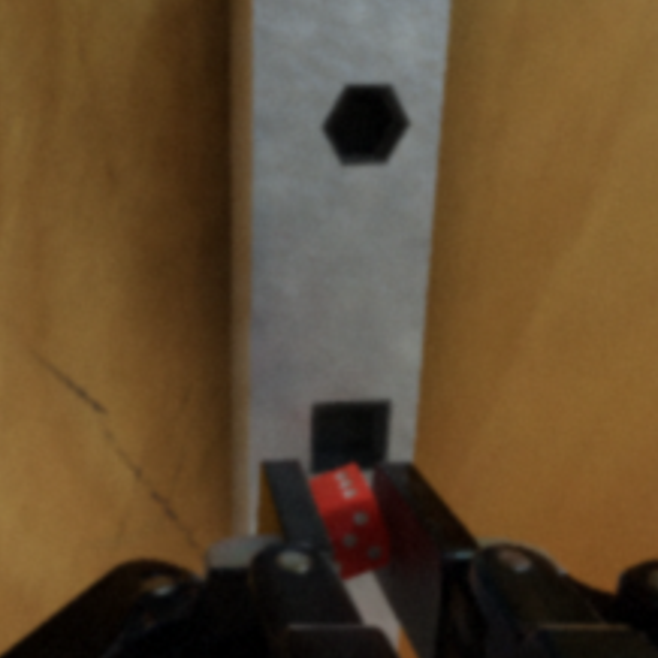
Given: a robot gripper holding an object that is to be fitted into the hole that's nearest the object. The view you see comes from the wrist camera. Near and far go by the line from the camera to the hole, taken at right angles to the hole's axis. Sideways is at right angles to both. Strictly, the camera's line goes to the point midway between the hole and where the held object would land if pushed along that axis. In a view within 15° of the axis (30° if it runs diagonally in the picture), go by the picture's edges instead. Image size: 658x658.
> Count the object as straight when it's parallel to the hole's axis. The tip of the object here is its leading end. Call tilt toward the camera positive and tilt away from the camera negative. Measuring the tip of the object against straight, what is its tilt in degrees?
-5°

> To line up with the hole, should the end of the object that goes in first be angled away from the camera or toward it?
toward

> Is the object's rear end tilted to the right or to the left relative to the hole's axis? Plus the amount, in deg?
1° left

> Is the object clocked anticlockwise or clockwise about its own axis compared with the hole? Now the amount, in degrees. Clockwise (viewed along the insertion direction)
21° anticlockwise

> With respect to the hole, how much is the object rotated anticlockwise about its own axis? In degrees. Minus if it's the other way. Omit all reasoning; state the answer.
+21

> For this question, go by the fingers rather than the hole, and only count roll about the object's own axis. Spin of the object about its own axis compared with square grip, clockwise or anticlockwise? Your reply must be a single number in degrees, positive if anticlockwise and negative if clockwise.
+23

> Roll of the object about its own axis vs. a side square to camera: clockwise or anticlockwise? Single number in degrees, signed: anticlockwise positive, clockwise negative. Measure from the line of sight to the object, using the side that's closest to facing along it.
-1
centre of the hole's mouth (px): (350, 437)
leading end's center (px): (332, 506)
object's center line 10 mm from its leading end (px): (343, 531)
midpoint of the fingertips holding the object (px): (333, 511)
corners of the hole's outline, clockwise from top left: (315, 406), (388, 402), (383, 467), (313, 471)
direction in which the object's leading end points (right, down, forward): [0.00, -0.29, 0.96]
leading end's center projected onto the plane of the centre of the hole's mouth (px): (309, 457)
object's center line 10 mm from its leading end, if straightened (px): (345, 534)
